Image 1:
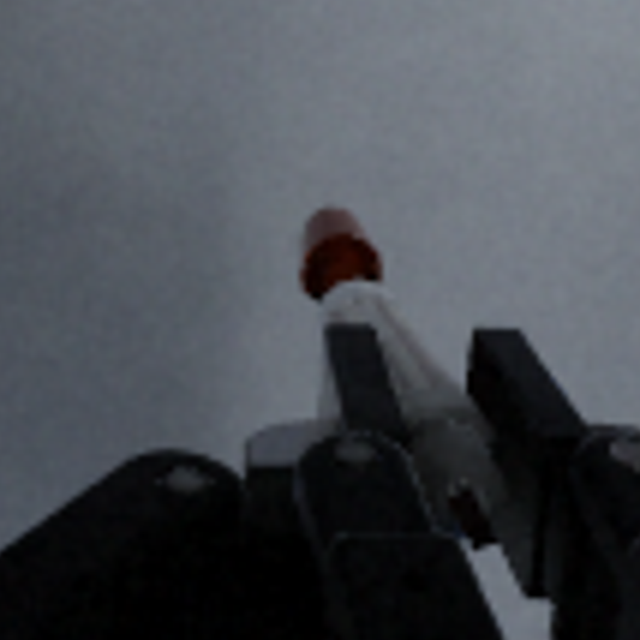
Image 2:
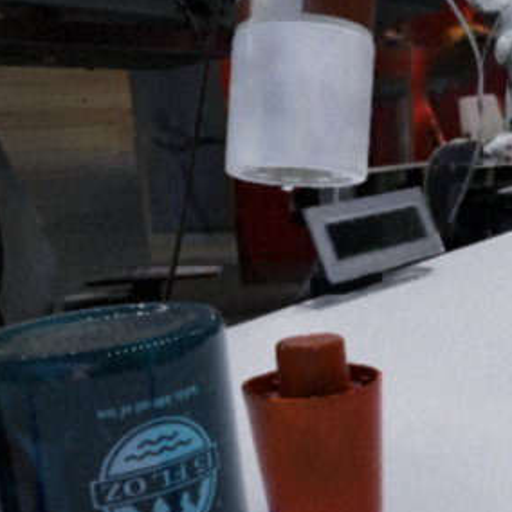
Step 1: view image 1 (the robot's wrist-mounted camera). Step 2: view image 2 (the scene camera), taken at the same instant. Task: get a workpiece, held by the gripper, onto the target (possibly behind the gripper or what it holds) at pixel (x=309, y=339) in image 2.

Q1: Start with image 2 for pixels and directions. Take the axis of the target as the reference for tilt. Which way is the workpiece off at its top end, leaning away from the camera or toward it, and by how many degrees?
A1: Away from the camera, 10°
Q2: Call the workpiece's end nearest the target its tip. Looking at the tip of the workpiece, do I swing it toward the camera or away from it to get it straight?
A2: Away
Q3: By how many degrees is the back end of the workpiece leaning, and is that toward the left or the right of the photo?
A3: 9°, toward the right.
